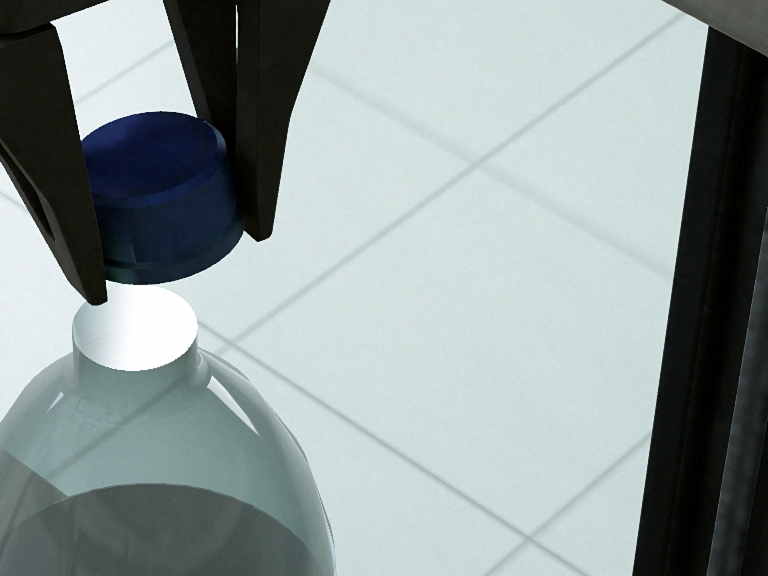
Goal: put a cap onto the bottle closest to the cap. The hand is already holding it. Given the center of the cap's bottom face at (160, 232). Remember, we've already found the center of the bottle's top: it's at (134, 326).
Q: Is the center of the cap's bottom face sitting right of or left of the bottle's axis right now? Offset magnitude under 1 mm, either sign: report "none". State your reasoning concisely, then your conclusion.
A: Leading end at (160, 232), bottle at (134, 326)
Gap along the axis ≈ 16.6 mm
Pushed straight on, it lands at (162, 291)
Its miss has a component of 28.6 px right
Scale that way ≈ 4.8 px/mm
Offset = 28.6 / 4.8 = 6.0 mm
So: Right
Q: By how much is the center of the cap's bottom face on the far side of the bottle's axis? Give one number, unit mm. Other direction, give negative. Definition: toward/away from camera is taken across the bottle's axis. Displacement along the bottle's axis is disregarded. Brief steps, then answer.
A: Leading end at (160, 232), bottle at (134, 326)
Gap along the axis ≈ 16.6 mm
Pushed straight on, it lands at (162, 291)
Its miss has a component of 34.2 px farther from the camera
Scale that way ≈ 3.27 px/mm
Offset = 34.2 / 3.27 = 10.5 mm
So: +10.5
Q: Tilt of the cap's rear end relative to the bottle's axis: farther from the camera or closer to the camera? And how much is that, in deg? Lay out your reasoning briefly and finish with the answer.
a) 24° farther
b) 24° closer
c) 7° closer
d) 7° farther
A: If it were straight, the cap would be seen about 48° from end-on
It's seen about 55° from end-on
Its rear end leans 55 - 48 = 7° farther from the camera, so its leading end points closer to the camera
So: d
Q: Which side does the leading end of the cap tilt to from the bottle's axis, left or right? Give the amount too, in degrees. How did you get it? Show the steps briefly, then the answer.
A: Leading end at (160, 232)
20 mm back along its center line: (143, 153)
If it were straight, that would be at (158, 158)
The difference has a component of 15.3 px left
At about 4.97 px/mm, that's 15.3 / 4.97 = 3.1 mm
Its rear end leans asin(3.1 / 20) = 9° that way, so its leading end points right
So: Right, 9°
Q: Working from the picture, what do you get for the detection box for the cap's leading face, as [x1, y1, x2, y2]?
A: [76, 183, 245, 284]
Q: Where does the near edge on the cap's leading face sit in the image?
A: (160, 283)
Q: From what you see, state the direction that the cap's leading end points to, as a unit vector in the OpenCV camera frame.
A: [0.13, 0.79, 0.60]
